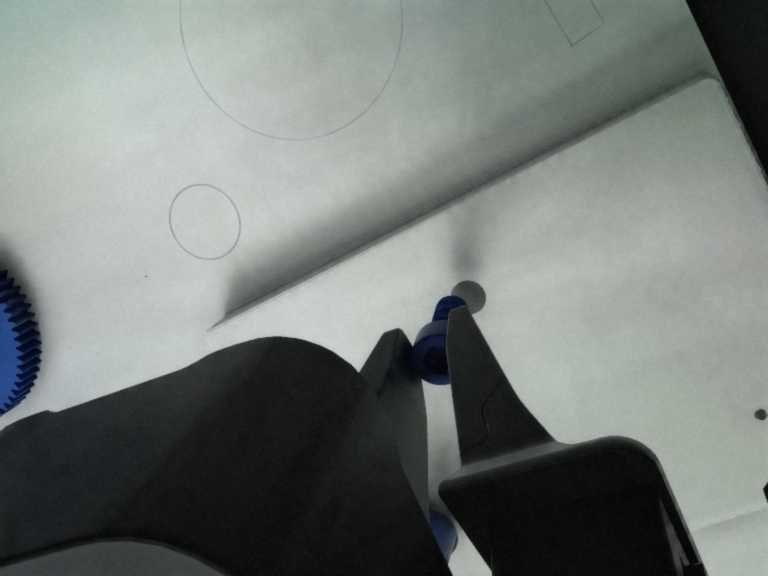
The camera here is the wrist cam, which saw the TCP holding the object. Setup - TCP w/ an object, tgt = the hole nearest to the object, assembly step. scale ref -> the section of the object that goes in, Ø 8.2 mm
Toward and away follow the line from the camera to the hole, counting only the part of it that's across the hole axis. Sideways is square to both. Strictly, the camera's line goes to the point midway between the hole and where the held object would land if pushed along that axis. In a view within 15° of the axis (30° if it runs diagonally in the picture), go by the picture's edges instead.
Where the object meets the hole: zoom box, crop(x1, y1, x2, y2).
crop(390, 240, 500, 350)
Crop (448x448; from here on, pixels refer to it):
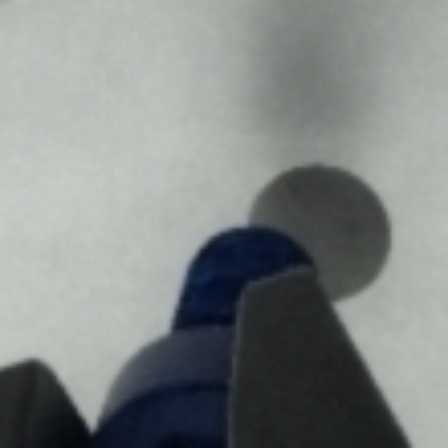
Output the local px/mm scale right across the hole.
15.8
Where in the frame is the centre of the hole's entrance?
(318, 233)
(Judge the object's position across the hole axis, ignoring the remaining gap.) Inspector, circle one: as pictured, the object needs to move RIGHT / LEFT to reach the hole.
Right
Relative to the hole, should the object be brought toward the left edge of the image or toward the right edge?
It should be brought toward the right edge.
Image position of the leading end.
(253, 284)
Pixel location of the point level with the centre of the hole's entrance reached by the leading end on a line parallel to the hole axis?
(275, 243)
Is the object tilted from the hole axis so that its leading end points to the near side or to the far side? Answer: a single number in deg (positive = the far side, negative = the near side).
-2.5
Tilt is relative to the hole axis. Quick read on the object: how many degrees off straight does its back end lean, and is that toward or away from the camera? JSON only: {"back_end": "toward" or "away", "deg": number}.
{"back_end": "away", "deg": 2.5}
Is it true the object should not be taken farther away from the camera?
Yes
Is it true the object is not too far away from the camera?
No
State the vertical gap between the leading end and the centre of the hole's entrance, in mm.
8.3 mm
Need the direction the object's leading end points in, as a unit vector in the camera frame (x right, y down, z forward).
[0.18, -0.36, 0.91]
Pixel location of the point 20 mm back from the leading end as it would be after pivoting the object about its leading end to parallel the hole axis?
(193, 395)
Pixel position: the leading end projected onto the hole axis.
(298, 274)
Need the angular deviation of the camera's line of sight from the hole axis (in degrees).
19.6°
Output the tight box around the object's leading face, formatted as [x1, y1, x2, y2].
[187, 222, 320, 344]
